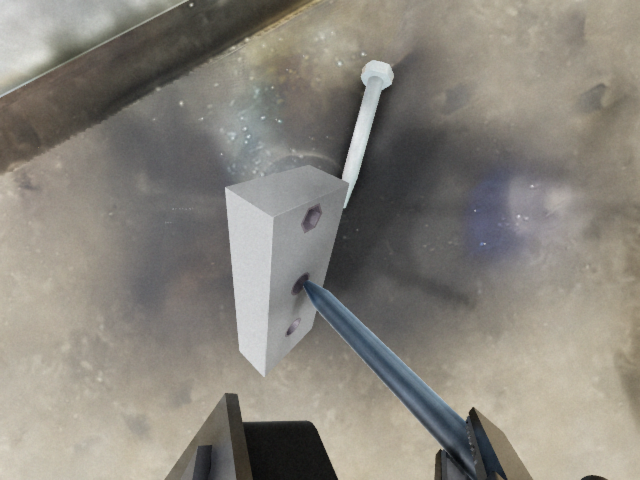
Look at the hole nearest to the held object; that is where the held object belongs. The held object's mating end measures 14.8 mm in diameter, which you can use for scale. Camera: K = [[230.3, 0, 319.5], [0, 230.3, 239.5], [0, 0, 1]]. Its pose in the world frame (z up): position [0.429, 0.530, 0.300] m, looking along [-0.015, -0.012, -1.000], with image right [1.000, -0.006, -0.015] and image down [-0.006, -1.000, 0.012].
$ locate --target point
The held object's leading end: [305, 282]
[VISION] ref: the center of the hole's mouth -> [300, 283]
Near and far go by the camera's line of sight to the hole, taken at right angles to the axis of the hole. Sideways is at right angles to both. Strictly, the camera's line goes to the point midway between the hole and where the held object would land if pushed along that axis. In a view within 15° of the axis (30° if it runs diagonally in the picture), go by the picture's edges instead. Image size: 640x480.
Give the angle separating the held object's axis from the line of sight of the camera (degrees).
54.3
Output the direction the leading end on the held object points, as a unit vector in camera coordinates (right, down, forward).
[-0.61, -0.46, 0.64]
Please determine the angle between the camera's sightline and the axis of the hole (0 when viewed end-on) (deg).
67.8
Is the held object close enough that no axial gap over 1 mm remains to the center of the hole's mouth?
Yes
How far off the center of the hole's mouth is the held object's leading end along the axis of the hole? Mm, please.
0.7 mm
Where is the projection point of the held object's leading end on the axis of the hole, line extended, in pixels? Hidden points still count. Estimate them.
[301, 284]
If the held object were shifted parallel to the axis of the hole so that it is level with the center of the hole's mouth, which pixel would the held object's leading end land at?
[304, 282]
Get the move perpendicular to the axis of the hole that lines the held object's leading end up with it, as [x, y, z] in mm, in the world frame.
[-2.7, -0.3, 4.8]
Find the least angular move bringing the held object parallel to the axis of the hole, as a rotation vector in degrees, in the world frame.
[7, 14, 3]
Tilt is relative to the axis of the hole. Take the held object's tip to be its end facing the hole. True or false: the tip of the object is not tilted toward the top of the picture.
False
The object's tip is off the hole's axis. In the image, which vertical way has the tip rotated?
Up
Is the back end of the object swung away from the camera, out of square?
No
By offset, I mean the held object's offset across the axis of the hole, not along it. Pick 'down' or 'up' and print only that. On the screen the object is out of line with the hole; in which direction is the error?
up
